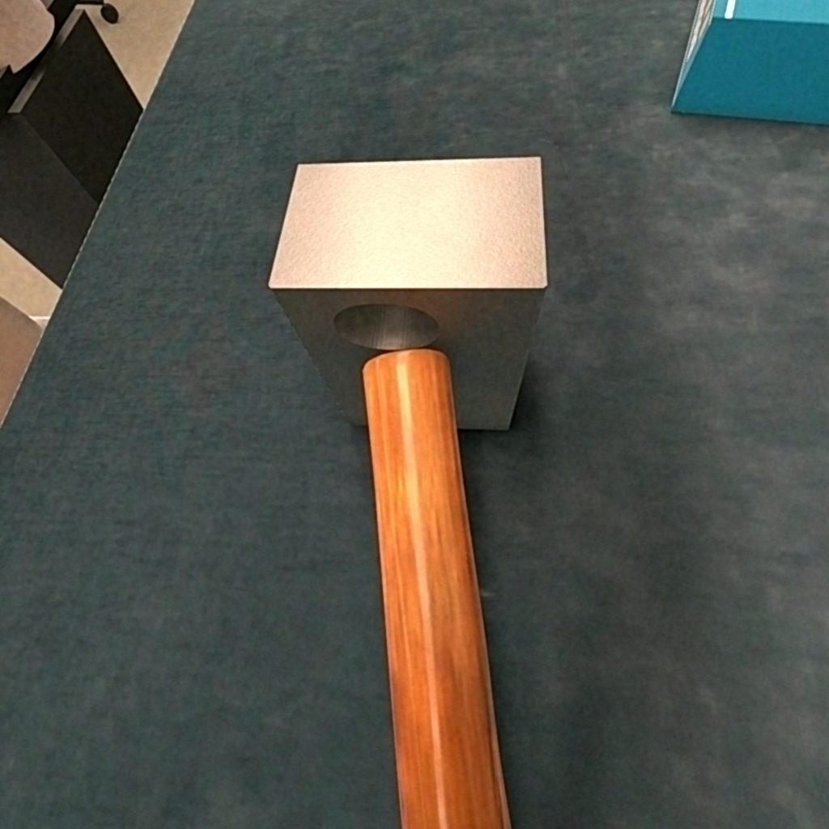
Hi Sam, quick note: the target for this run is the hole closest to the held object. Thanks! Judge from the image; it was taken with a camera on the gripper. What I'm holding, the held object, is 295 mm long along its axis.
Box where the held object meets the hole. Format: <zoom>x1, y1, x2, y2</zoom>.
<zoom>140, 240, 610, 710</zoom>
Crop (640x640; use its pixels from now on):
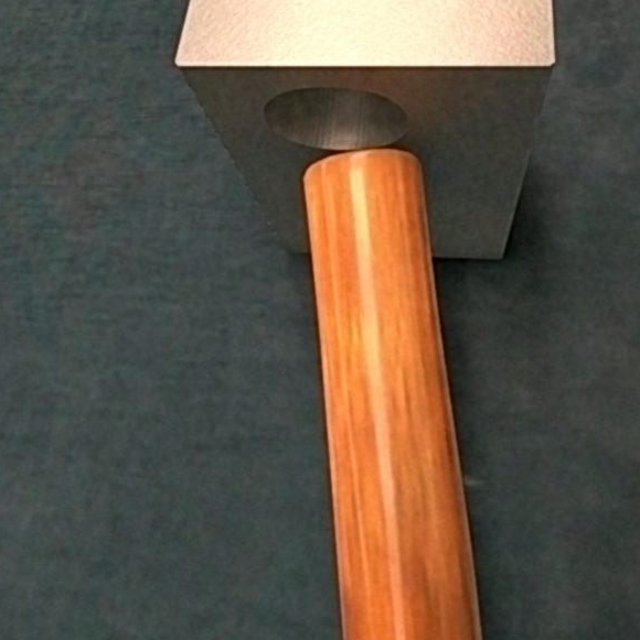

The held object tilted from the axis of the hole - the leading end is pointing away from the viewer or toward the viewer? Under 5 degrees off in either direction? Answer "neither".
neither

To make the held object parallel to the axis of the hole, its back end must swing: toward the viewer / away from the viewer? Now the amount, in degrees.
3 degrees toward

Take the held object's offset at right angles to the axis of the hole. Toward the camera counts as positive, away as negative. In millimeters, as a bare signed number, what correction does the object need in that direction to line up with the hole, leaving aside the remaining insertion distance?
8

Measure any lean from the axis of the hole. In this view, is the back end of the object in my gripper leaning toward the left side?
No

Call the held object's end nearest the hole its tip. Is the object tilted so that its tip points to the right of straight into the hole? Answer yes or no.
no

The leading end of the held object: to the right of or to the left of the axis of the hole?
right

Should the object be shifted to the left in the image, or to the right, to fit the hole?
It should be shifted to the left.
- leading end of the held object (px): (361, 166)
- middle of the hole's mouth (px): (336, 121)
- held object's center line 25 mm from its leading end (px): (373, 264)
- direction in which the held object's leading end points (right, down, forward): [-0.12, -0.94, 0.33]
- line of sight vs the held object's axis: 64 degrees
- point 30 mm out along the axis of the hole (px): (322, 238)
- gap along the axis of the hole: 7 mm
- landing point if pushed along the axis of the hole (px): (363, 143)
